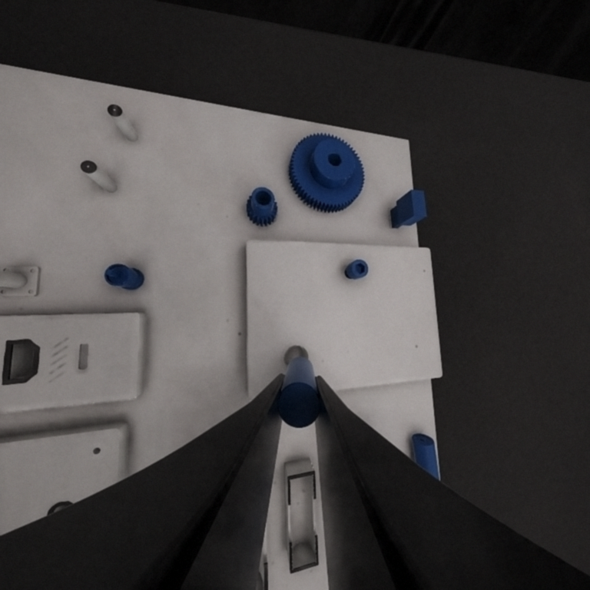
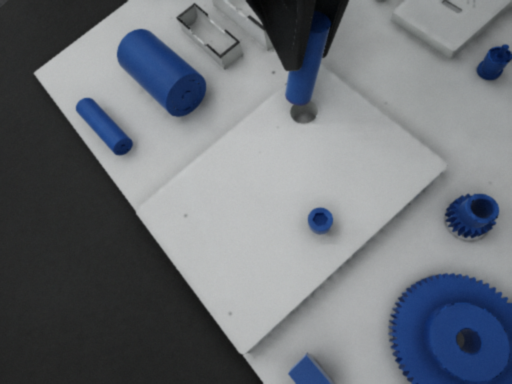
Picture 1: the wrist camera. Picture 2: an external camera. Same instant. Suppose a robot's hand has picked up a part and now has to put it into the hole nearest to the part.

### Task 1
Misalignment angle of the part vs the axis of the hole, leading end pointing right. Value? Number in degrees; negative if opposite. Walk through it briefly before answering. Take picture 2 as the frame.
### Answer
Leading end at [298, 95]
30 mm back along its center line: [306, 54]
If it were straight, that would be at [295, 61]
The difference has a component of 12.1 px right
At about 1.96 px/mm, that's 12.1 / 1.96 = 6.2 mm
Its back end leans asin(6.2 / 30) = 12° that way, so its leading end points left
So: -12

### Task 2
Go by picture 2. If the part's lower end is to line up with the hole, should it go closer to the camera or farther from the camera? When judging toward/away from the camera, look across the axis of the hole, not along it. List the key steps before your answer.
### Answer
Picture 2: leading end at [298, 95], hole at [303, 111]
Picture 1: leading end at [300, 369], hole at [296, 358]
Let g be the gap along the axis, d the offset away from picture 2's camera, and s the offset to the right in picture 2
s ≈ -2.6 mm
In picture 2 it looks 9.3 mm out along the axis: 0.53 g + 0.85 d + 0.01 s = 9.3
In picture 1 it looks 3.4 mm across the axis (down is positive): 0.99 d + 0.11 s = 3.4
Solving: g = 11.6 mm, d = 3.7 mm
So: closer

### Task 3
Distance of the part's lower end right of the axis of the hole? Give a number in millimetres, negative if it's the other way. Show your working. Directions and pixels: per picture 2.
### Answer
Leading end at [298, 95], hole at [303, 111]
Gap along the axis ≈ 11.9 mm
Pushed straight in, it lands at [299, 106]
Its miss has a component of 4.3 px left
Scale that way ≈ 1.63 px/mm
Offset = 4.3 / 1.63 = 2.6 mm
So: -2.6

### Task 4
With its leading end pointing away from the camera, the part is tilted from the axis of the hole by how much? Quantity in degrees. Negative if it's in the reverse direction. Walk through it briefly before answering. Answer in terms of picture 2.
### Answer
Leading end at [298, 95]
30 mm back along its center line: [306, 54]
If it were straight, that would be at [295, 61]
The difference has a component of 6.8 px farther from the camera
At about 1.58 px/mm, that's 6.8 / 1.58 = 4.3 mm
Its back end leans asin(4.3 / 30) = 8° that way, so its leading end points closer to the camera
So: -8
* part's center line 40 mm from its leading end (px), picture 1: [299, 395]
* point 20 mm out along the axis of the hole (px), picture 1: [303, 365]
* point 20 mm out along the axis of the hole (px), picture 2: [302, 92]
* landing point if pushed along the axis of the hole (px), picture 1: [296, 365]
